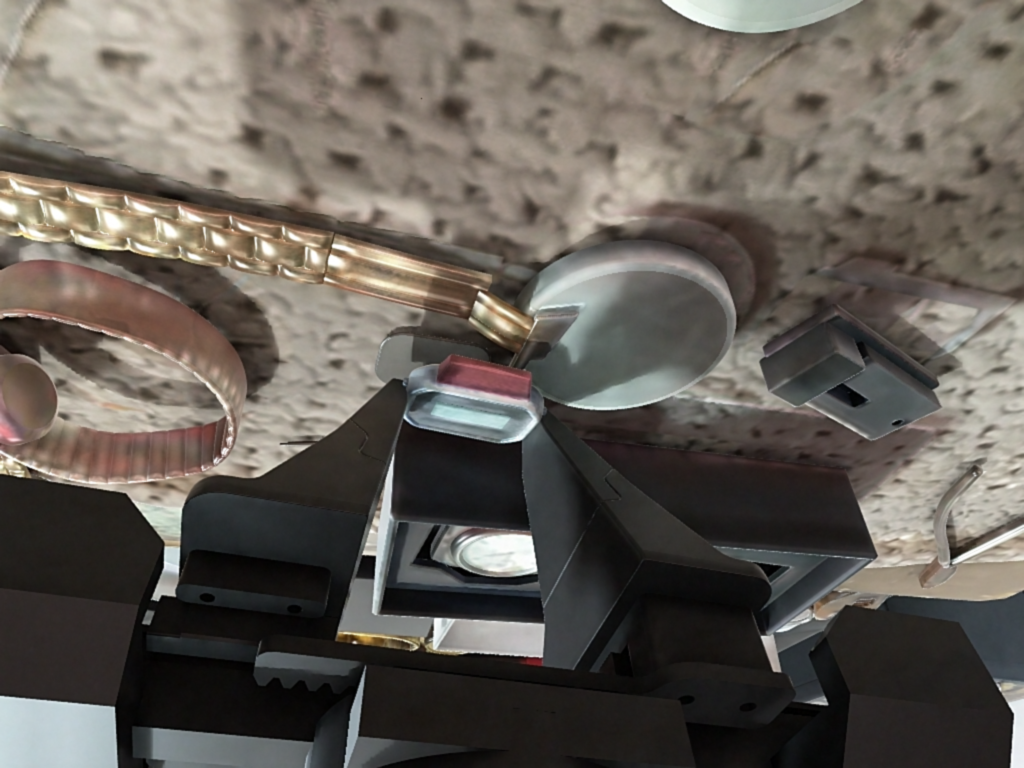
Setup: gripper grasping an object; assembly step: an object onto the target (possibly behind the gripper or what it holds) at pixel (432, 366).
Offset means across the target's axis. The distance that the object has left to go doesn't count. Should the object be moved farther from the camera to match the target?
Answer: Yes
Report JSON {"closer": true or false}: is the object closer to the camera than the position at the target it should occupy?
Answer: {"closer": true}
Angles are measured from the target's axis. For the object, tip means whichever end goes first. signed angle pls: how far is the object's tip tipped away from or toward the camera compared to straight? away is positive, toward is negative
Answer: -12°
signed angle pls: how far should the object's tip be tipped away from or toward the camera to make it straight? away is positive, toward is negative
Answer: +12°
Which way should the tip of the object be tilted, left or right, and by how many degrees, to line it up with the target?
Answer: Left, 7 degrees
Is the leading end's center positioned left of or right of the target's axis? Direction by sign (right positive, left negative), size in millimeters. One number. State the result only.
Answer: 10.7
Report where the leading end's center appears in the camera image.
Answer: (472, 392)
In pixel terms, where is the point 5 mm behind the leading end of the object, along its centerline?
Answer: (470, 409)
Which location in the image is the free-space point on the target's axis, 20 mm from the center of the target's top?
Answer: (431, 427)
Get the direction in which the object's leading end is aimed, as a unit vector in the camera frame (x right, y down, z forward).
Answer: [0.09, -0.89, 0.44]
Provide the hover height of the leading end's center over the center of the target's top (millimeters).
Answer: 10.2
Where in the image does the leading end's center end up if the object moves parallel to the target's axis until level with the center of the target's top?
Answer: (472, 362)
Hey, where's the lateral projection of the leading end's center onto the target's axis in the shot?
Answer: (431, 396)
